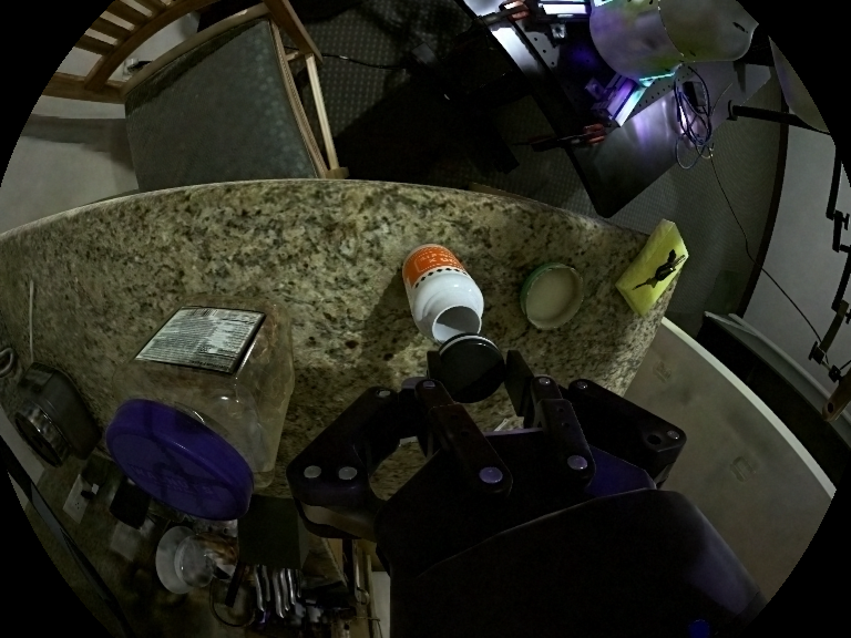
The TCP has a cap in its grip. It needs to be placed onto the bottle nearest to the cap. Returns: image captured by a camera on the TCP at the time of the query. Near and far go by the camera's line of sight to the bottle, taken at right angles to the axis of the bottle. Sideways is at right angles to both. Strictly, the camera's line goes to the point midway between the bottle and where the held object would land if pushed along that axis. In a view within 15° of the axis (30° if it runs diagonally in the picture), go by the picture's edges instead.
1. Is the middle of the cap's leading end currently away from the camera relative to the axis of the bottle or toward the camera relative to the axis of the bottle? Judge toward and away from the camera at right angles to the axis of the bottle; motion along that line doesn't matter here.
Away
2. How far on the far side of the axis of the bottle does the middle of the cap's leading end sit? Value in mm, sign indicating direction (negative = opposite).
14
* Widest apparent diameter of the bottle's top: 51 px
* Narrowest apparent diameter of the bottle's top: 42 px
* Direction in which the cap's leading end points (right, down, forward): [-0.06, -0.29, 0.96]
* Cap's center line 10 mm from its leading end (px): (470, 371)
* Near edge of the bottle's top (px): (448, 306)
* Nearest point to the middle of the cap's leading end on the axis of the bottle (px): (465, 344)
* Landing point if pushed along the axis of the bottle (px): (459, 345)
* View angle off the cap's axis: 27.6°
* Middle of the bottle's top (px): (457, 327)
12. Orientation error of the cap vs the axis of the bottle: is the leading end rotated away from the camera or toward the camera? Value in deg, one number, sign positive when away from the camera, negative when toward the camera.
13.9
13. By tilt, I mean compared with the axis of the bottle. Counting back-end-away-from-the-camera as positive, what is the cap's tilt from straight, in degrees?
-13.9 degrees
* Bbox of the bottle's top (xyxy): [432, 304, 481, 347]
